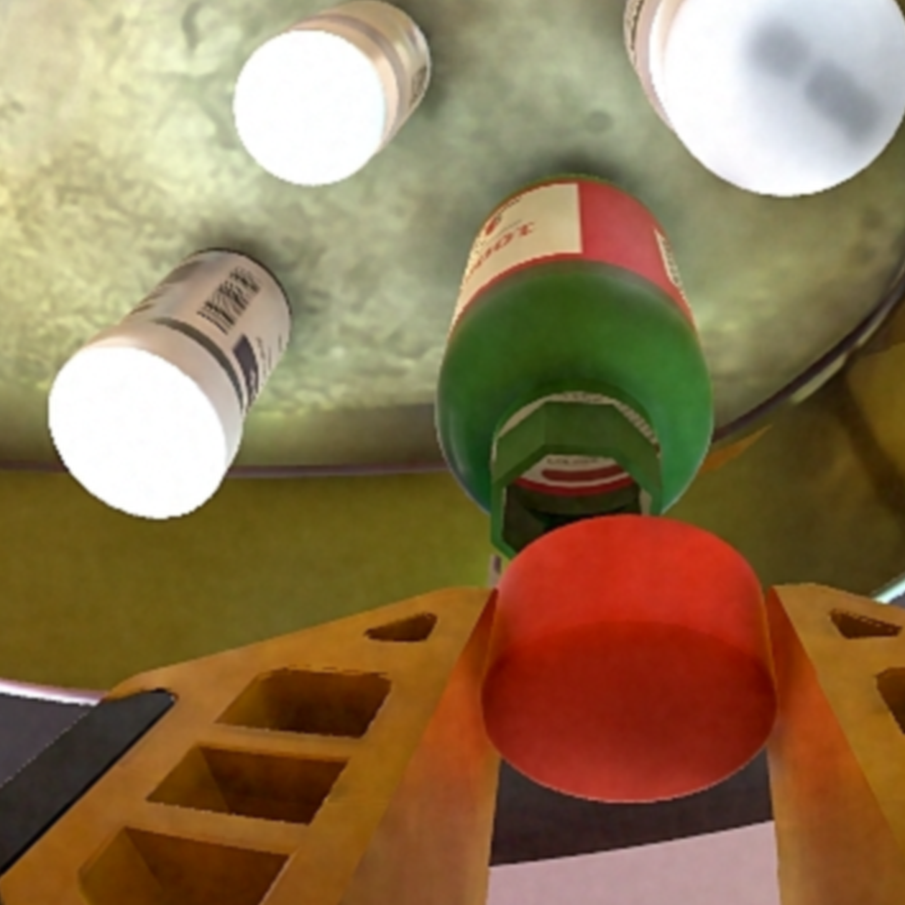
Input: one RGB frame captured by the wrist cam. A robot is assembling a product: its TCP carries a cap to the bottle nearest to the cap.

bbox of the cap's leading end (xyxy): [495, 511, 763, 698]
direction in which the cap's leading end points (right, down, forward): [0.03, -0.44, 0.90]
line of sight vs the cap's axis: 45°
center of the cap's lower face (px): x=628, y=614

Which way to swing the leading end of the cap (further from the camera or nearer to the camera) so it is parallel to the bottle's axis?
further
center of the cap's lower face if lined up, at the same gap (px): x=577, y=638
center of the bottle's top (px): x=574, y=519

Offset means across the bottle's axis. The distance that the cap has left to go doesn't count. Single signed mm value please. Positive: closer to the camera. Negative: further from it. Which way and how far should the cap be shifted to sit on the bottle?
-3

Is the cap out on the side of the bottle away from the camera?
No
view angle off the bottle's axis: 35°
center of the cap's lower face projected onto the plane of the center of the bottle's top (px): x=618, y=497
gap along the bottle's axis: 22 mm
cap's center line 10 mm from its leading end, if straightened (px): x=635, y=681
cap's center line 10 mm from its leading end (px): x=628, y=688
